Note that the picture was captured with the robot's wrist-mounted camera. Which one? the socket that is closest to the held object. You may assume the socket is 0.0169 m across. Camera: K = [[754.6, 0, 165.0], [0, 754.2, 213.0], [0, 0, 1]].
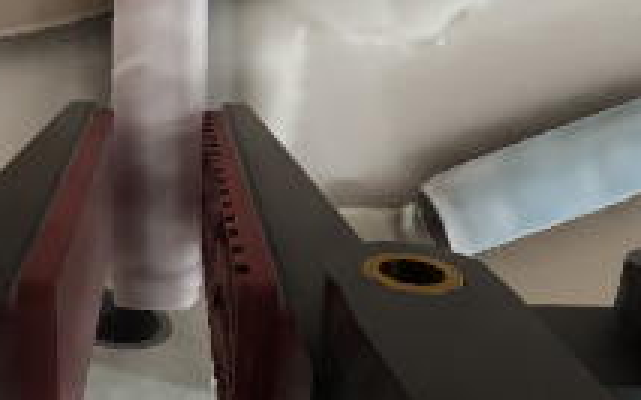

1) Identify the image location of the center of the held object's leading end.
(155, 302)
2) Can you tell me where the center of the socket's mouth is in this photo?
(111, 315)
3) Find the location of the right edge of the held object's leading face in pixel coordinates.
(197, 303)
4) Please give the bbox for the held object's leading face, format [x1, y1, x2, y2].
[113, 296, 197, 310]
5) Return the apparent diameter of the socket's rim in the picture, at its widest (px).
101
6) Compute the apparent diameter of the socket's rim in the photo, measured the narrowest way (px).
48
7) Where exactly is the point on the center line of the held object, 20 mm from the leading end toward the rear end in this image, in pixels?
(157, 182)
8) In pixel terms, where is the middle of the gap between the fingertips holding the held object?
(157, 175)
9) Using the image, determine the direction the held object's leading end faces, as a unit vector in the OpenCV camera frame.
[-0.02, 1.00, 0.04]
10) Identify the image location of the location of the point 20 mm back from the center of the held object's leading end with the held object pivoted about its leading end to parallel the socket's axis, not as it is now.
(182, 191)
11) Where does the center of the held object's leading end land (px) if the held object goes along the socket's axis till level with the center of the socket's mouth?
(150, 323)
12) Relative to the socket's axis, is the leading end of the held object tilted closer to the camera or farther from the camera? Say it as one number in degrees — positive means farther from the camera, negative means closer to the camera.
-17
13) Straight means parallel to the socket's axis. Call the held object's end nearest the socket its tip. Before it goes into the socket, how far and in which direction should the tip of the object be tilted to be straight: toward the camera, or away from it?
17° away from the camera
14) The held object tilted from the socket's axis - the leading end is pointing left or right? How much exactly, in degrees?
12° right
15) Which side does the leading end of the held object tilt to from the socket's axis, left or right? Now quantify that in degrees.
12° right
